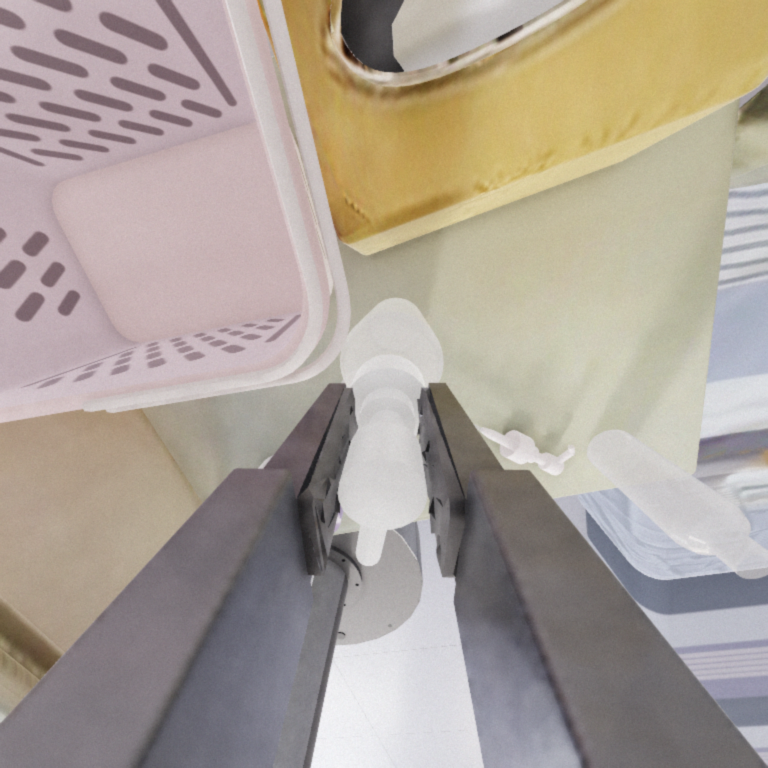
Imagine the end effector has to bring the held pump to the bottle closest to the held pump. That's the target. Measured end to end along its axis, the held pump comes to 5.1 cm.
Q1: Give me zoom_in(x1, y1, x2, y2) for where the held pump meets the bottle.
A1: zoom_in(250, 310, 510, 570)
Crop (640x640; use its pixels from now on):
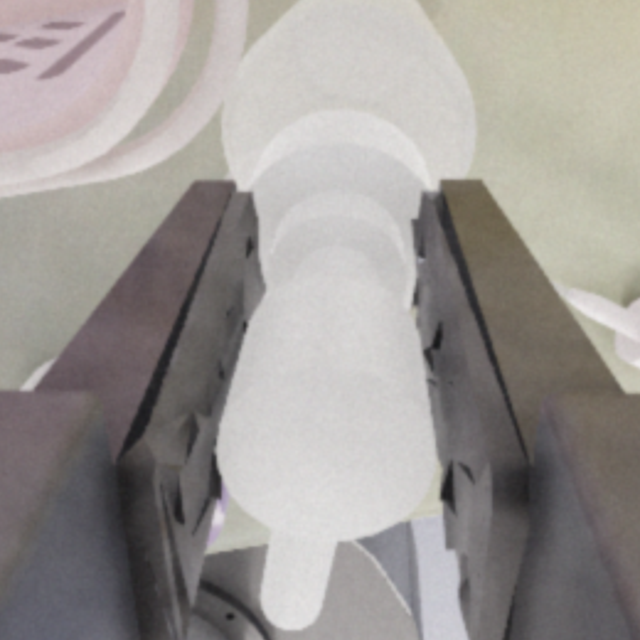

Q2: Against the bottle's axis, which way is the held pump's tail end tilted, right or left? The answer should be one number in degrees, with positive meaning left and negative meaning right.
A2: -0.7

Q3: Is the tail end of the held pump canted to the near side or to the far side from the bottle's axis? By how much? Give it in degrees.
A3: far side, 2.0°

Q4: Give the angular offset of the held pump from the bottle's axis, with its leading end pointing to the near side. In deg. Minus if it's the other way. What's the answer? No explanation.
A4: 2.0

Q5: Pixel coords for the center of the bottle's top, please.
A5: [345, 157]

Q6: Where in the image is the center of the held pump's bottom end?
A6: [341, 194]

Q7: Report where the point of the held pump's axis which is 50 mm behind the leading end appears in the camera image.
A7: [319, 472]

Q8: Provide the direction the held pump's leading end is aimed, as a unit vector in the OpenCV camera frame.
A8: [0.05, -0.38, 0.92]

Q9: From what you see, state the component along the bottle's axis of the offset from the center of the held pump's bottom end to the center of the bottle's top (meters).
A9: 0.0155 m

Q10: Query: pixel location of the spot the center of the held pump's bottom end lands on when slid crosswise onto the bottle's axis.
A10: [341, 191]

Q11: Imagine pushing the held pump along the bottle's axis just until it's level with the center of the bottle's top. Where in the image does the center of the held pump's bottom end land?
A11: [345, 159]

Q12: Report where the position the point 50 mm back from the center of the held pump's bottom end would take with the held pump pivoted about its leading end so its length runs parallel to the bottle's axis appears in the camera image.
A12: [313, 452]
